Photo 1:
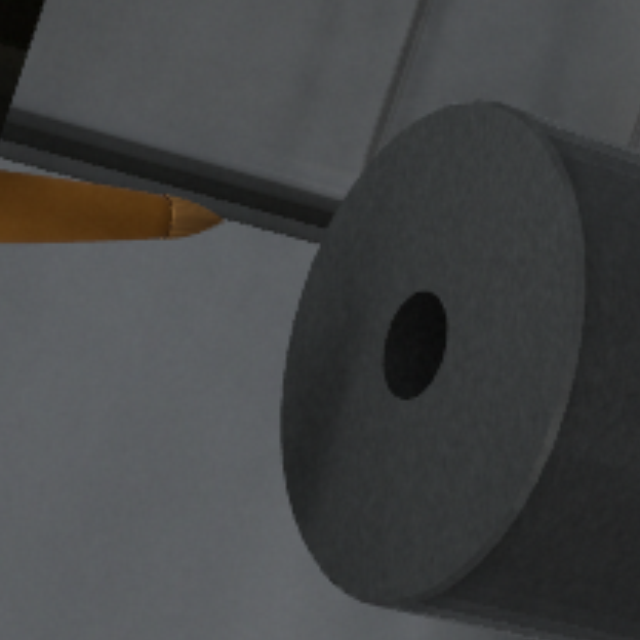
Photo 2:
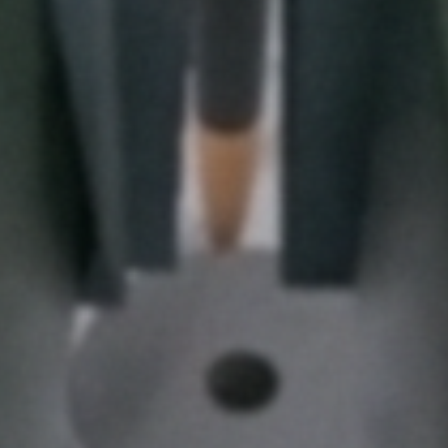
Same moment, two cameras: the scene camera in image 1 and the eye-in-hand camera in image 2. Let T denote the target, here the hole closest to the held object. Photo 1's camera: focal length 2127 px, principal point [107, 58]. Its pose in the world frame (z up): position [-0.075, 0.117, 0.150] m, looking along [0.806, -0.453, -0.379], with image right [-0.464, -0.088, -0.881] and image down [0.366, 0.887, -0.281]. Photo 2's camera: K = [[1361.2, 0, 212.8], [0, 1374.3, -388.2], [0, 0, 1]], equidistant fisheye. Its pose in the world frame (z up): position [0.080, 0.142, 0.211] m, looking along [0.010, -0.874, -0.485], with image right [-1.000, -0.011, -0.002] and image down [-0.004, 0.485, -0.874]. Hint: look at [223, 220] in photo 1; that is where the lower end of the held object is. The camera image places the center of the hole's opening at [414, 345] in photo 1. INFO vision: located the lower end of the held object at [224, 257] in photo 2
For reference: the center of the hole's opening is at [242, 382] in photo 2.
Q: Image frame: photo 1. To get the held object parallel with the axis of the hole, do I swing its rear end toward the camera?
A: no
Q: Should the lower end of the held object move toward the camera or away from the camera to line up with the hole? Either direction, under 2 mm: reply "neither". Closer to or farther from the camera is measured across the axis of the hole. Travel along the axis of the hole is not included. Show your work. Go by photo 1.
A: Photo 1: leading end at [223, 220], hole at [414, 345]
Photo 2: leading end at [224, 257], hole at [242, 382]
Let g be the gap along the axis, d the offset away from photo 1's camera, and s the offset downward in photo 1
s ≈ -6.0 mm
In photo 1 it looks 19.2 mm out along the axis: 0.85 g + 0.53 d + 0.01 s = 19.2
In photo 2 it looks -2.8 mm across the axis (right is positive): -0.92 d - 0.39 s = -2.8
Solving: g = 19.2 mm, d = 5.6 mm
Final answer: toward
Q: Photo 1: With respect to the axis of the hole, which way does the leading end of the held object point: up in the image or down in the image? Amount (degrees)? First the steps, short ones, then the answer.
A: Leading end at [223, 220]
10 mm back along its center line: [126, 214]
If it were straight, that would be at [126, 192]
The difference has a component of 21.5 px down in the image
At about 11.37 px/mm, that's 21.5 / 11.37 = 1.9 mm
Its rear end leans asin(1.9 / 10) = 11° that way, so its leading end points up in the image
Final answer: 11° up
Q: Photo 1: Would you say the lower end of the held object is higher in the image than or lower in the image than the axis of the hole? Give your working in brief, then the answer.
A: Leading end at [223, 220], hole at [414, 345]
Gap along the axis ≈ 19.2 mm
Pushed straight in, it lands at [400, 272]
Its miss has a component of 65.8 px up in the image
Scale that way ≈ 10.88 px/mm
Offset = 65.8 / 10.88 = 6.0 mm
Final answer: higher
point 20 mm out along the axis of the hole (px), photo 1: [225, 292]
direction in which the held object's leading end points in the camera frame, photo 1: [0.88, 0.09, 0.47]
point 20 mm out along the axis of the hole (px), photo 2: [245, 305]
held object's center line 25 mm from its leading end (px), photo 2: [226, 175]
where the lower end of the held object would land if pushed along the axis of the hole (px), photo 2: [223, 333]
